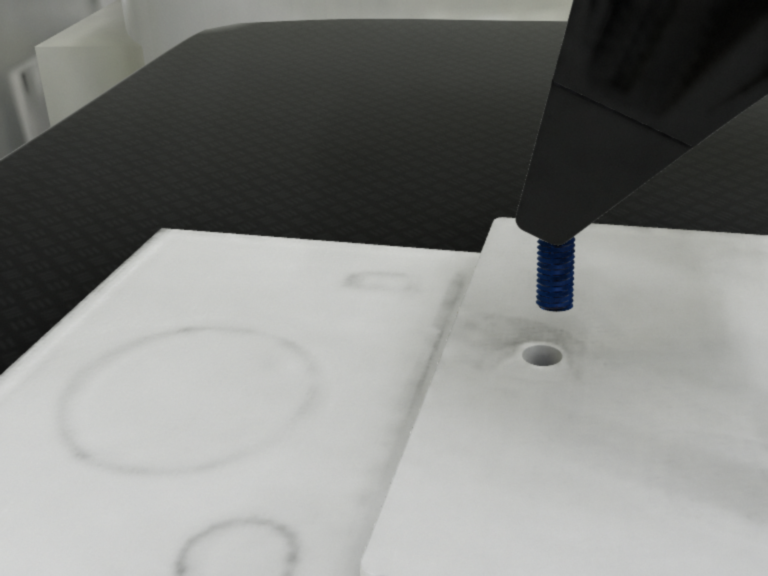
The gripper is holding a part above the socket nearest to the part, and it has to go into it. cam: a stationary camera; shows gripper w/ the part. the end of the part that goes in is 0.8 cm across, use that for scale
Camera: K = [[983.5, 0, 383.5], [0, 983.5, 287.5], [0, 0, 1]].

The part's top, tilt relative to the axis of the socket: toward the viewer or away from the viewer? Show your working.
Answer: Lower end at (554, 305)
10 mm back along its center line: (555, 262)
If it were straight, that would be at (556, 264)
The difference has a component of 2.5 px away from the viewer
At about 2.04 px/mm, that's 2.5 / 2.04 = 1.2 mm
Its top leans asin(1.2 / 10) = 7° that way, so its lower end points toward the viewer
Answer: away
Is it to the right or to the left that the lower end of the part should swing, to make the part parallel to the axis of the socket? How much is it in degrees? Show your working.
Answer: Lower end at (554, 305)
10 mm back along its center line: (555, 262)
If it were straight, that would be at (556, 264)
The difference has a component of 0.9 px to the left
At about 4.7 px/mm, that's 0.9 / 4.7 = 0.2 mm
Its top leans asin(0.2 / 10) = 1° that way, so its lower end points to the right
Answer: left, 1°
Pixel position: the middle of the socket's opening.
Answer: (542, 354)
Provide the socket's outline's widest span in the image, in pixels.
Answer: 40 px
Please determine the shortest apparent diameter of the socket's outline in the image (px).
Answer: 20 px
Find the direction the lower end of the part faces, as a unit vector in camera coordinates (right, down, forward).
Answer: [0.04, 0.94, 0.35]
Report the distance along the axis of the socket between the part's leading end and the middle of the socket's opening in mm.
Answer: 12.9 mm
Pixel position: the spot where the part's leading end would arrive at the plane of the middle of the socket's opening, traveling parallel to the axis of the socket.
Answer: (551, 355)
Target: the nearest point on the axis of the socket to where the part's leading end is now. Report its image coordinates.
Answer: (544, 304)
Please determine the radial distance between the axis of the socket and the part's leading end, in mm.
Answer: 2.2 mm
